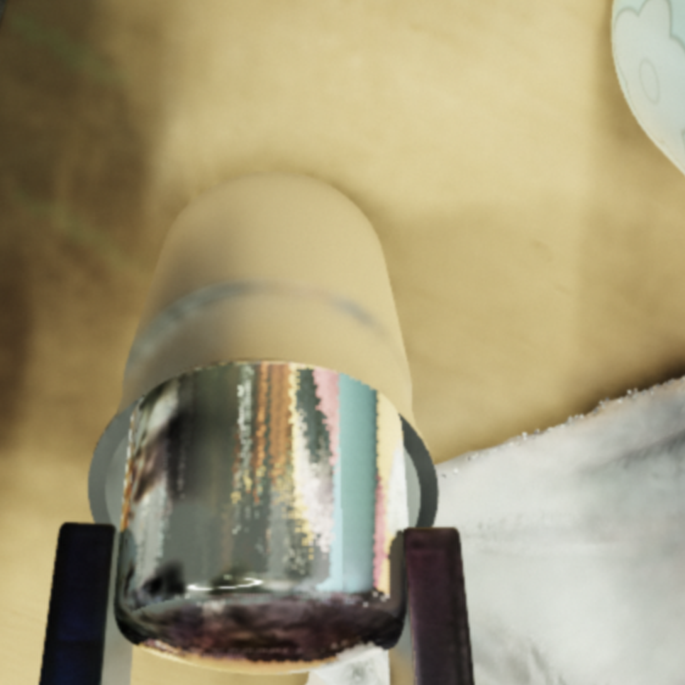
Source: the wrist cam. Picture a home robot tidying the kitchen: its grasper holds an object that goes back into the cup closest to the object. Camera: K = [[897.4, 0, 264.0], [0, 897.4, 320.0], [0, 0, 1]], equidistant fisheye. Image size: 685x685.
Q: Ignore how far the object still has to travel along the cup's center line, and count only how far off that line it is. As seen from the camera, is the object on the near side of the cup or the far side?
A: near
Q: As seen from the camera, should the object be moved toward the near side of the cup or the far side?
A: far
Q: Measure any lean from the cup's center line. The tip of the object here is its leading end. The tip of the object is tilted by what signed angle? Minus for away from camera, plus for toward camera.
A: +22.2°
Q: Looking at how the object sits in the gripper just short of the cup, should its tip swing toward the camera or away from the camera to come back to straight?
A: Its tip should swing 22.2° away from the camera.
